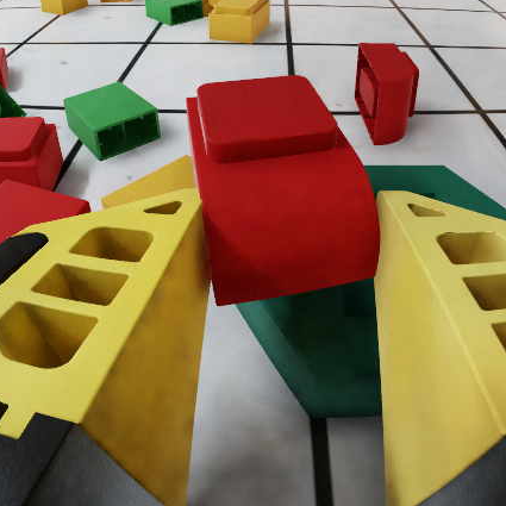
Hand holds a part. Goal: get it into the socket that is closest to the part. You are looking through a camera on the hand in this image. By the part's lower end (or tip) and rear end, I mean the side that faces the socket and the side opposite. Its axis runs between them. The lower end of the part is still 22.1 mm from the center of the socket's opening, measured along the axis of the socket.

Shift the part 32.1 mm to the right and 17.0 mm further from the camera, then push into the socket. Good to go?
No. Roll the part 16° clockwise, as seen from its rear end. Then make that move, and push it straight in.
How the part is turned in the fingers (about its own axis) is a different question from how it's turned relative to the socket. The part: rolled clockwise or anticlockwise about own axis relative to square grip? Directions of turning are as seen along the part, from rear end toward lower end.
Anticlockwise
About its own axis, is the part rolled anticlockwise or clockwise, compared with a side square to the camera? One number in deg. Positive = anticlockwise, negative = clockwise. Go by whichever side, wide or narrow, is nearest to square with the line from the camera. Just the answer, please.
13
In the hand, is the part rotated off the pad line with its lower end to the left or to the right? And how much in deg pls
0°
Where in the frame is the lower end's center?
(271, 214)
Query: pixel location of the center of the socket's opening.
(397, 246)
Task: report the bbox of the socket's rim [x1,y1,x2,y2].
[333, 193, 476, 316]
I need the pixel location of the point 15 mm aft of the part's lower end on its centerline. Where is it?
(271, 160)
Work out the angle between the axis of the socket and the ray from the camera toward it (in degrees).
47
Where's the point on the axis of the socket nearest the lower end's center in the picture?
(410, 183)
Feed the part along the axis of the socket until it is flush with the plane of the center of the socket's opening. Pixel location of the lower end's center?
(271, 279)
